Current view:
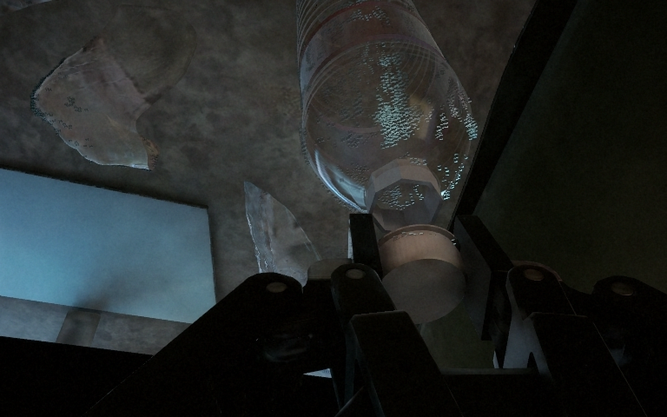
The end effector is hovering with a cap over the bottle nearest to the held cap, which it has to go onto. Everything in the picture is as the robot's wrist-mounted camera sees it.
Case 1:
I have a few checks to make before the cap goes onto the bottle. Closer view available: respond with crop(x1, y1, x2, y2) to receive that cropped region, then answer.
crop(320, 160, 510, 350)
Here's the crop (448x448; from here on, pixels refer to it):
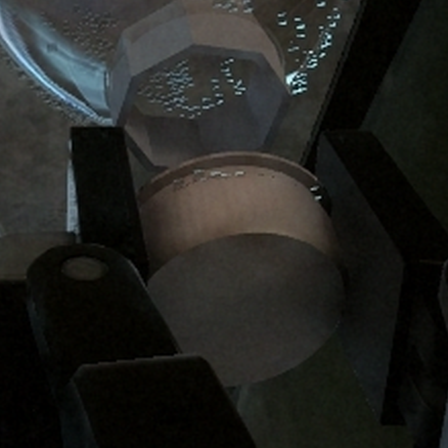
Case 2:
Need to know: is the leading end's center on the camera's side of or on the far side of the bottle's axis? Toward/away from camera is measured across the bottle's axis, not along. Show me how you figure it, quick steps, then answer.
Leading end at (221,239), bottle at (202,114)
Gap along the axis ≈ 16.7 mm
Pushed straight on, it lands at (199,155)
Its miss has a component of 39.1 px away from the camera
Scale that way ≈ 5.28 px/mm
Offset = 39.1 / 5.28 = 7.4 mm
Answer: Far side
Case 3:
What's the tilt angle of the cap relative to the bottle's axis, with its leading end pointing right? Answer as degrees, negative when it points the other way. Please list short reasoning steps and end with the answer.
Leading end at (221,239)
10 mm back along its center line: (237,292)
If it were straight, that would be at (235,296)
The difference has a component of 2.6 px right
At about 8.01 px/mm, that's 2.6 / 8.01 = 0.3 mm
Its rear end leans asin(0.3 / 10) = 2° that way, so its leading end points left
Answer: -2
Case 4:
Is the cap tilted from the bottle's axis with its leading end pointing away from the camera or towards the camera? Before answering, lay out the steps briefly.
If it were straight, the cap would be seen about 47° from end-on
It's seen about 44° from end-on
Its rear end leans 47 - 44 = 3° towards the camera, so its leading end points away from the camera
Answer: Away
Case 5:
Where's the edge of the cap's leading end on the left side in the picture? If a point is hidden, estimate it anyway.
(109,269)
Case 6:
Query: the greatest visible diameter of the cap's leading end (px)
232 px
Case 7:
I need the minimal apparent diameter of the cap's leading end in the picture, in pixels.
166 px
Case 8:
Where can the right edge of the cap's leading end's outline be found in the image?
(334,209)
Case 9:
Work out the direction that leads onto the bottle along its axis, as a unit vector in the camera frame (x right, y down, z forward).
[-0.07, -0.64, 0.77]
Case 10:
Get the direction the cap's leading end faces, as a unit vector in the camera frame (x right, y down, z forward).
[-0.08, -0.59, 0.81]
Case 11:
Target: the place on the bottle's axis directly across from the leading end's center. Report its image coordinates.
(224,197)
